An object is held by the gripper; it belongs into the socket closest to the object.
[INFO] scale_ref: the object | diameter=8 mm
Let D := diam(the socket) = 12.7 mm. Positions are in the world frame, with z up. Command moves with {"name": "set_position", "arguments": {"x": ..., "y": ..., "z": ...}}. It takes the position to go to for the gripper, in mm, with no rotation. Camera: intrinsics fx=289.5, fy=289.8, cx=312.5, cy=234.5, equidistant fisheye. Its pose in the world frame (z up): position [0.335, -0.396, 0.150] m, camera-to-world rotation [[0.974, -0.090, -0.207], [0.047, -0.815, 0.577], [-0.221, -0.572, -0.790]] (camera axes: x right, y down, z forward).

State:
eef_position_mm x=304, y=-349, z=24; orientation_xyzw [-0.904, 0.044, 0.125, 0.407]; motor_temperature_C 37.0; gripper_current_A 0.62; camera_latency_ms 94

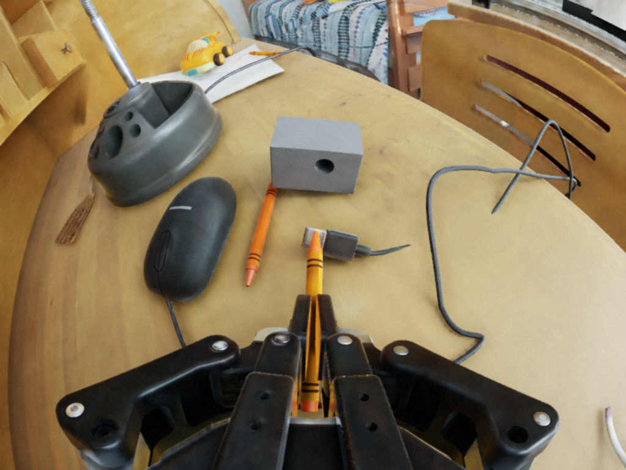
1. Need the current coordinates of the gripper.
x=304, y=-349, z=24
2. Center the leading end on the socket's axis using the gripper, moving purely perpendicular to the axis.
{"name": "set_position", "arguments": {"x": 308, "y": -349, "z": 25}}
